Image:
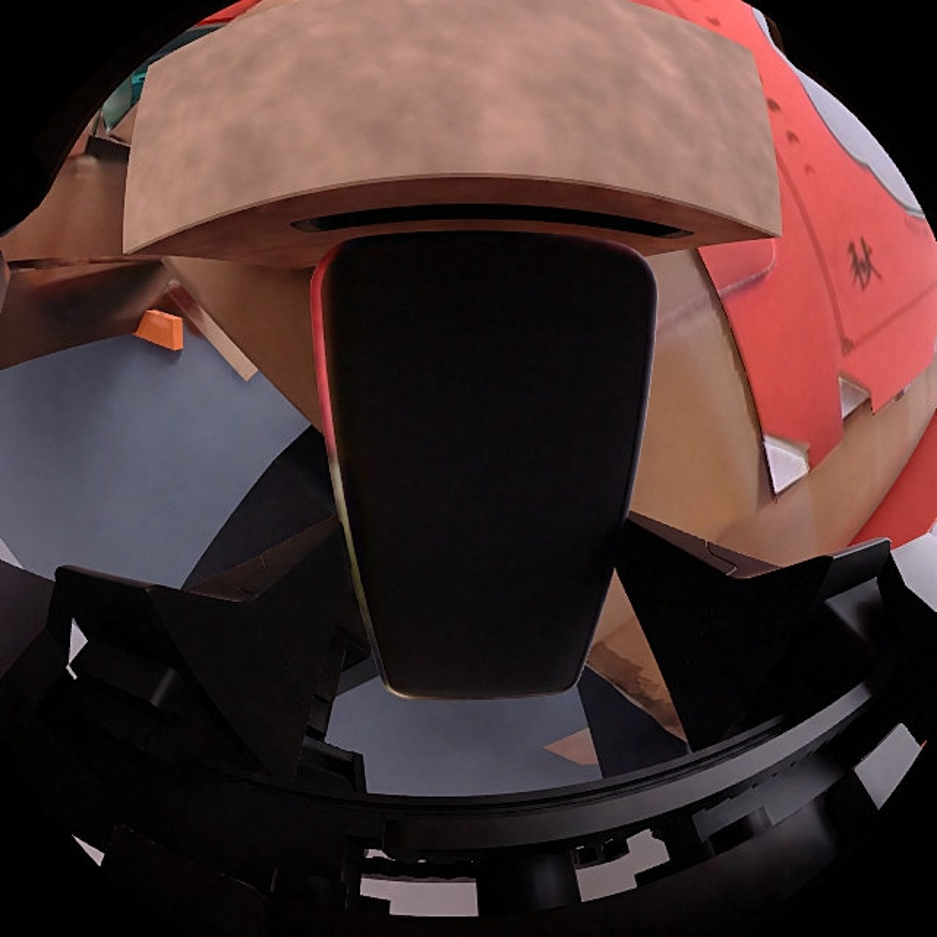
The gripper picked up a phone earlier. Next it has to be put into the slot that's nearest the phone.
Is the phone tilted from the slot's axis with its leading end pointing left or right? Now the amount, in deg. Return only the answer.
0 deg
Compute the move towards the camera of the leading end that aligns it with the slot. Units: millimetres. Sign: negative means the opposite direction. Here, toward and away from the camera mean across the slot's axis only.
3.6
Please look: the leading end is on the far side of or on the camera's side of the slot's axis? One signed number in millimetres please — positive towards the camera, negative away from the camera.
-3.6
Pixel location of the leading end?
[486, 232]
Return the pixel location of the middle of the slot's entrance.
[500, 212]
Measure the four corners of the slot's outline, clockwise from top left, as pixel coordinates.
[302, 220], [684, 230], [658, 237], [323, 231]
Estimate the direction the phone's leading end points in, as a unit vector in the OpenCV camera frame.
[-0.01, -0.91, -0.42]
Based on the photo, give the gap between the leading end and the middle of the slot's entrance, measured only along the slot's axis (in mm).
3.9 mm
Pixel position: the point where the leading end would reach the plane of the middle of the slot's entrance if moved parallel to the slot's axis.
[486, 216]
